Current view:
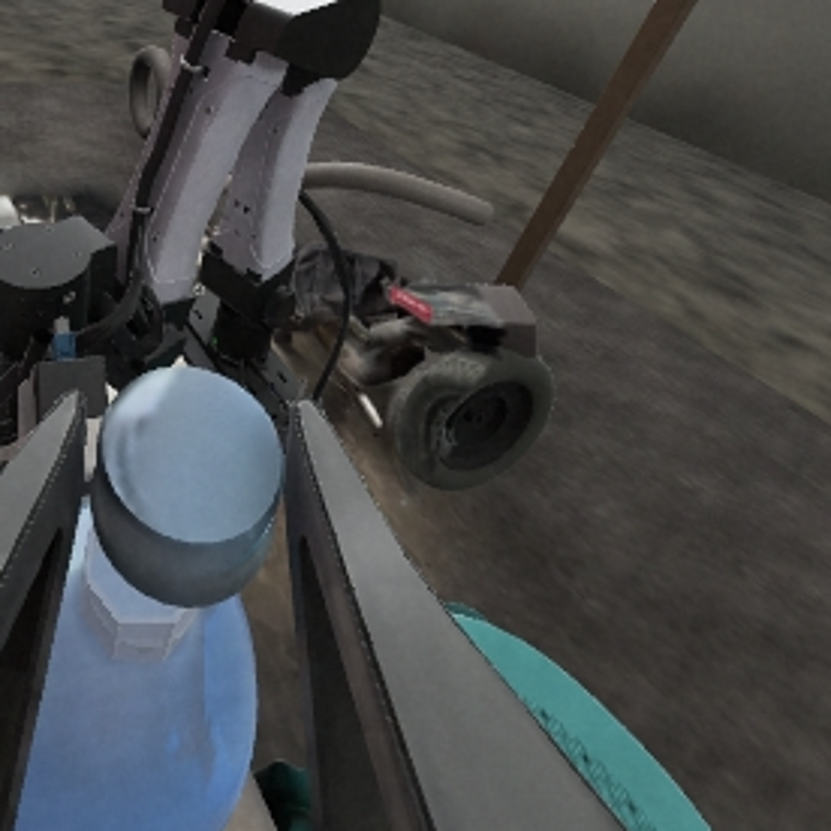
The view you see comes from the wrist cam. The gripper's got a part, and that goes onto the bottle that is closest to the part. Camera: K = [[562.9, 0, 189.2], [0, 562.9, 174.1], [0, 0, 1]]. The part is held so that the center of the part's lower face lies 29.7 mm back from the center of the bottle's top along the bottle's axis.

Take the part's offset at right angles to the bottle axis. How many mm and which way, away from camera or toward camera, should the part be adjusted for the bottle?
4.5 mm away from the camera.
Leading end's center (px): (182,498)
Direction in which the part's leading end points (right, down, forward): [-0.15, 0.79, 0.60]
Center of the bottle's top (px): (149,551)
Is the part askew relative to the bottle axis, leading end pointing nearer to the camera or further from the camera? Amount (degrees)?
Further, 7.3°
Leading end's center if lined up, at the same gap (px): (169,469)
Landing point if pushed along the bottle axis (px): (159,578)
